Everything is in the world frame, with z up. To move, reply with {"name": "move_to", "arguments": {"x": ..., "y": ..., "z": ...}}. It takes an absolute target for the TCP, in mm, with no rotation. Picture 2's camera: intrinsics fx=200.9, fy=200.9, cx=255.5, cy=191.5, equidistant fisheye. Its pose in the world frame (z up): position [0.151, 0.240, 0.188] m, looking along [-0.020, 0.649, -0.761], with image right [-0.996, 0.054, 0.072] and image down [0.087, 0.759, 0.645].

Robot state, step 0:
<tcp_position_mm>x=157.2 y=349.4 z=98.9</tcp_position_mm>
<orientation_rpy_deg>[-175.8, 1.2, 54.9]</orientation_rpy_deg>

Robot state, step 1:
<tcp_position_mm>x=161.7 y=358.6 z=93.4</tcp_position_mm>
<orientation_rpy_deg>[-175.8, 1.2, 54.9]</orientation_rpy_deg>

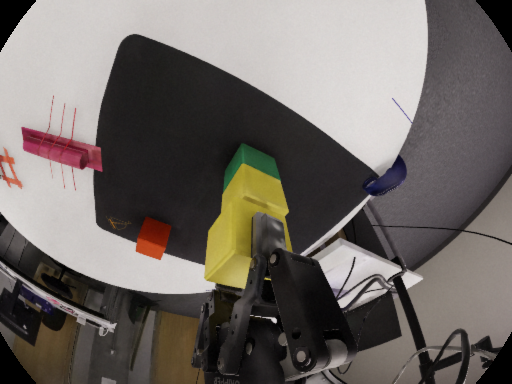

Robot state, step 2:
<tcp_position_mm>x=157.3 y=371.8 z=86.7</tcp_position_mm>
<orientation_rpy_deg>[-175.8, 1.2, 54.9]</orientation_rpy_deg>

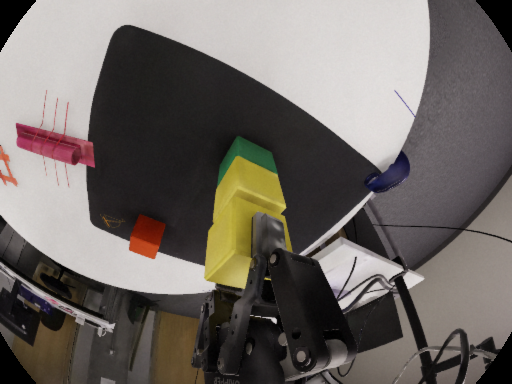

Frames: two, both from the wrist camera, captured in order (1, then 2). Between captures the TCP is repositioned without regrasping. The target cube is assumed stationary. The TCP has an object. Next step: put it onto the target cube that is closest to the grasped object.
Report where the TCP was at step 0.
x=157.2 y=349.4 z=98.9
